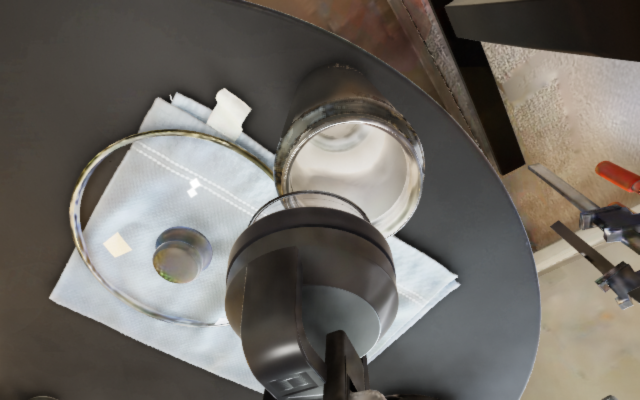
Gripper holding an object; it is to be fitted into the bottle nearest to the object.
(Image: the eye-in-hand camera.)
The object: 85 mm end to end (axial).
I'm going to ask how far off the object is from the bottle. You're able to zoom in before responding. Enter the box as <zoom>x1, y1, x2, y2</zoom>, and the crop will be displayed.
<zoom>150, 10, 540, 400</zoom>
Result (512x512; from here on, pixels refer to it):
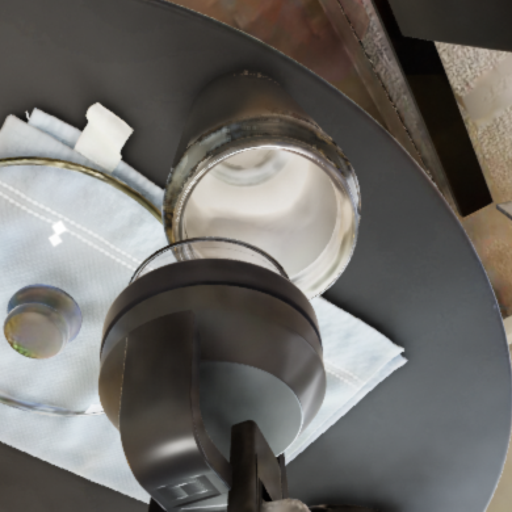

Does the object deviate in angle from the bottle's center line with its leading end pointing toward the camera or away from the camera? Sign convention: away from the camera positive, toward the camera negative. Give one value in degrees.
-9

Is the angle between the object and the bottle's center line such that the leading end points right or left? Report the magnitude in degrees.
Left, 1°

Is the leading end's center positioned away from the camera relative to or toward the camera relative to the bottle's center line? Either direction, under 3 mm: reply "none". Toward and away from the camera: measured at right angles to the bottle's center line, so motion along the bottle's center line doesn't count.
Away

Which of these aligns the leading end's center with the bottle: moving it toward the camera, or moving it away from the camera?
Toward

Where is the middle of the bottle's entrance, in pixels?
(265, 234)

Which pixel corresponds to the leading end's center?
(210, 303)

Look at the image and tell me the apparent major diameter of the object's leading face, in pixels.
167 px

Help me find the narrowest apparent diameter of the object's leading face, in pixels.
125 px

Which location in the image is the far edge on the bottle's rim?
(268, 309)

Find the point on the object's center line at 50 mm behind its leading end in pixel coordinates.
(213, 408)

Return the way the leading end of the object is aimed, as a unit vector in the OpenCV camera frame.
[-0.04, -0.57, 0.82]

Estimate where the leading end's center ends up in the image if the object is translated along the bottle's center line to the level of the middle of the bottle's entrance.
(210, 293)

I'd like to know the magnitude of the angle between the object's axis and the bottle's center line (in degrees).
9°
